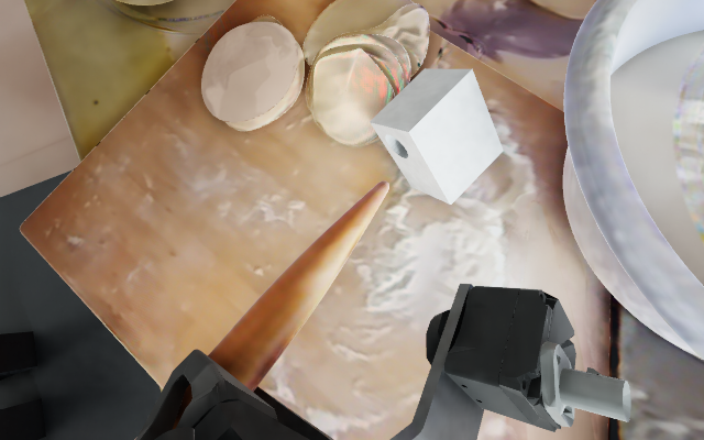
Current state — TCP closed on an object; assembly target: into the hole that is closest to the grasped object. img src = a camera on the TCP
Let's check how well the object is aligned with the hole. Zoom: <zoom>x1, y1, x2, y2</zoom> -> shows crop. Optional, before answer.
<zoom>280, 90, 470, 280</zoom>
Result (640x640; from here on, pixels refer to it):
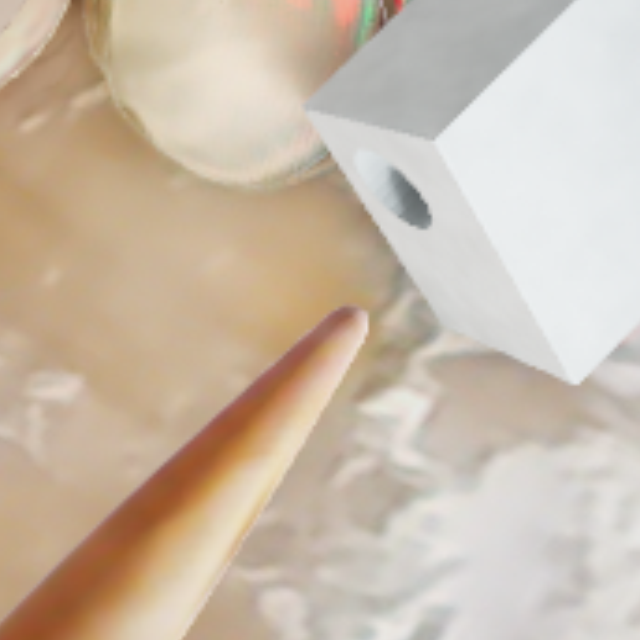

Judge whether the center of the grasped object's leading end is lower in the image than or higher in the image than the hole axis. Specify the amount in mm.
10 mm lower

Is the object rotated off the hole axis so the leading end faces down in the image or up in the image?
up

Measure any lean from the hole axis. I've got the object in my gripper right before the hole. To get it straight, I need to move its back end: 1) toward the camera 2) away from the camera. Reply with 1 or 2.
2

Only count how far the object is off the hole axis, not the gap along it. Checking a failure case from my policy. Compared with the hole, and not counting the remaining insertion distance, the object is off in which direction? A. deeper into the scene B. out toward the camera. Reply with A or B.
B

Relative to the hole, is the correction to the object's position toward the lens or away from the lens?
Away from the lens
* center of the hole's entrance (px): x=393, y=190
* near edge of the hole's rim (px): x=405, y=176
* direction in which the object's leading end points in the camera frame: [0.61, -0.74, 0.28]
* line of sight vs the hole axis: 71°

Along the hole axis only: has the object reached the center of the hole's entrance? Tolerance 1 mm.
no
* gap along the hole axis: 20 mm
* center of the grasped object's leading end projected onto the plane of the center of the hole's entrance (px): x=442, y=228
